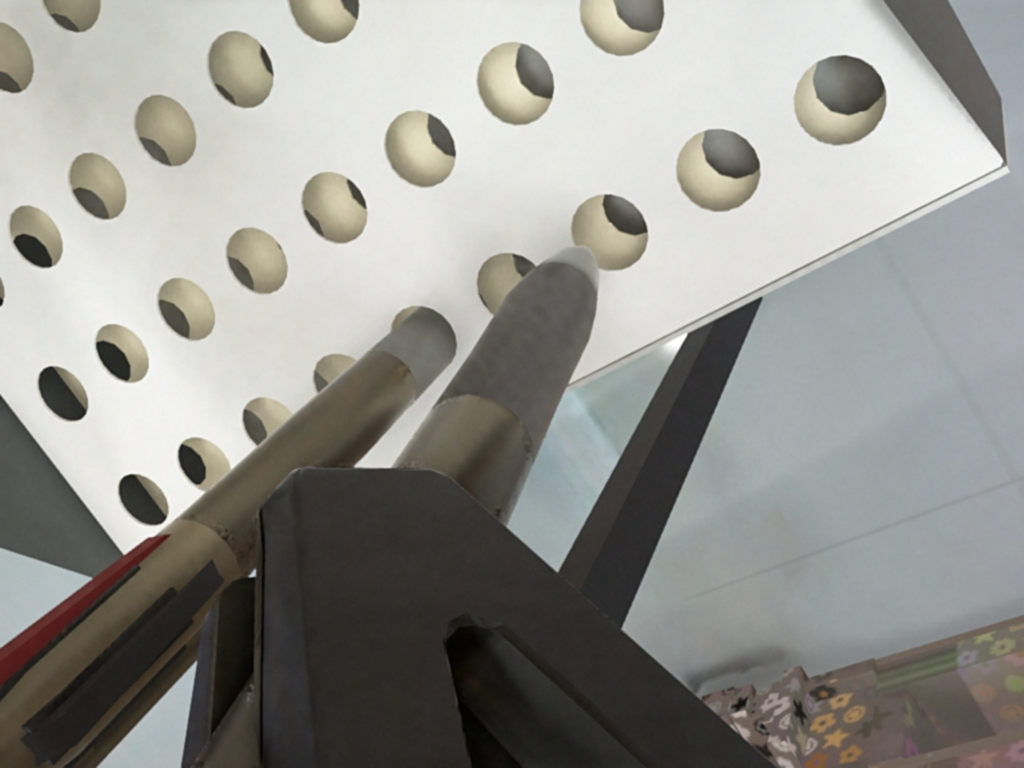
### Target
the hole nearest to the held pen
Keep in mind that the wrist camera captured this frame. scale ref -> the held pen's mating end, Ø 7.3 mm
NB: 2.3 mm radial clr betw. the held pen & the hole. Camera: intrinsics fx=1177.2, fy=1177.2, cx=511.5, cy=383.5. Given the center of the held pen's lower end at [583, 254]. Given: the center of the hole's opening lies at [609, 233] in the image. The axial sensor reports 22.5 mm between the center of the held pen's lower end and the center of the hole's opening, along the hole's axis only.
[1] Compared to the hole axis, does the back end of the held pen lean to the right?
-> Yes

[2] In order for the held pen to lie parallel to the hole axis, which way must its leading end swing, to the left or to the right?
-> Right

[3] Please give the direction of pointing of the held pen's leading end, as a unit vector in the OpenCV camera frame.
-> [0.25, -0.45, 0.86]

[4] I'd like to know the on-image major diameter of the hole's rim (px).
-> 81

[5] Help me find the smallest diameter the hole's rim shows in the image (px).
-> 75

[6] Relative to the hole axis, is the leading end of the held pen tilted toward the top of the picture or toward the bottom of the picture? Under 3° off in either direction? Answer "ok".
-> ok

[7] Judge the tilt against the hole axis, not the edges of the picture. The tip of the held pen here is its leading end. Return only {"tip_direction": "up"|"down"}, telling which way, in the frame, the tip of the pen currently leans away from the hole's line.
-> {"tip_direction": "up"}

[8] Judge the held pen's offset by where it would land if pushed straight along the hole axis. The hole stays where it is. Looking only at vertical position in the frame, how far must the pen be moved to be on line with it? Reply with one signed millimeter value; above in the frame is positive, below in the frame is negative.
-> -5 mm

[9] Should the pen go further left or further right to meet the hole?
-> left

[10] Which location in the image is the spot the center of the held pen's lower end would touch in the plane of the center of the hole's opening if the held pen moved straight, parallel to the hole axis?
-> [626, 204]
